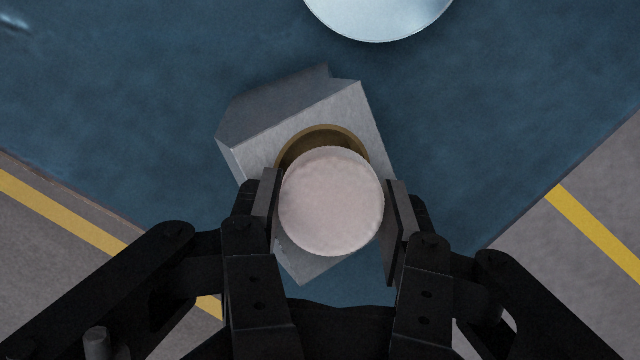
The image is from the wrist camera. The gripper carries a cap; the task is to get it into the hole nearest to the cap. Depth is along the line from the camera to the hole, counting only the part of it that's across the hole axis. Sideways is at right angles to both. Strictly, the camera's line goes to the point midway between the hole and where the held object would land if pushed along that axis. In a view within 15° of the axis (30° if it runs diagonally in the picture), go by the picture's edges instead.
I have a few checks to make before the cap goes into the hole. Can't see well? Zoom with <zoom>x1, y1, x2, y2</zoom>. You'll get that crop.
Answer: <zoom>220, 50, 450, 280</zoom>
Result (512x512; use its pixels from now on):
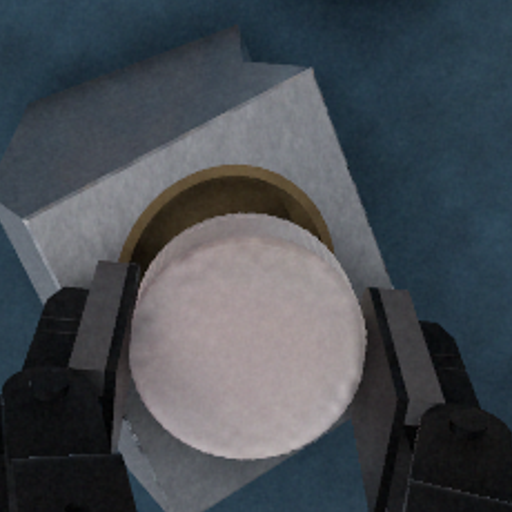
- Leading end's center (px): (244, 320)
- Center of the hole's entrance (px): (229, 284)
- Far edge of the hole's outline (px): (310, 331)
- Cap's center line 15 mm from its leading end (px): (247, 348)
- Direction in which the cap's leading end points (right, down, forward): [-0.01, -0.27, 0.96]
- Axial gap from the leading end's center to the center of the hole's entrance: 9.2 mm
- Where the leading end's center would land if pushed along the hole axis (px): (224, 308)
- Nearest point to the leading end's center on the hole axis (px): (250, 296)

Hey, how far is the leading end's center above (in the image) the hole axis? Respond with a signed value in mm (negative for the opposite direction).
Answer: -4.2

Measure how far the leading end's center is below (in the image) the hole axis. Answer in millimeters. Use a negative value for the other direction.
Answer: 4.2

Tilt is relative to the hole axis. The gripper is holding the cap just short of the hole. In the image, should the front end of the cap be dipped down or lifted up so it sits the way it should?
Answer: down

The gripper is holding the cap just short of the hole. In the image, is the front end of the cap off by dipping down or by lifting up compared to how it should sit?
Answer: up

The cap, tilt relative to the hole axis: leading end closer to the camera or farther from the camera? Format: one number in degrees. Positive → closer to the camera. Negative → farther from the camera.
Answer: -18

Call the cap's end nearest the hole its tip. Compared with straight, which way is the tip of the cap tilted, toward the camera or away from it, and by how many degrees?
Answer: Away from the camera, 18°
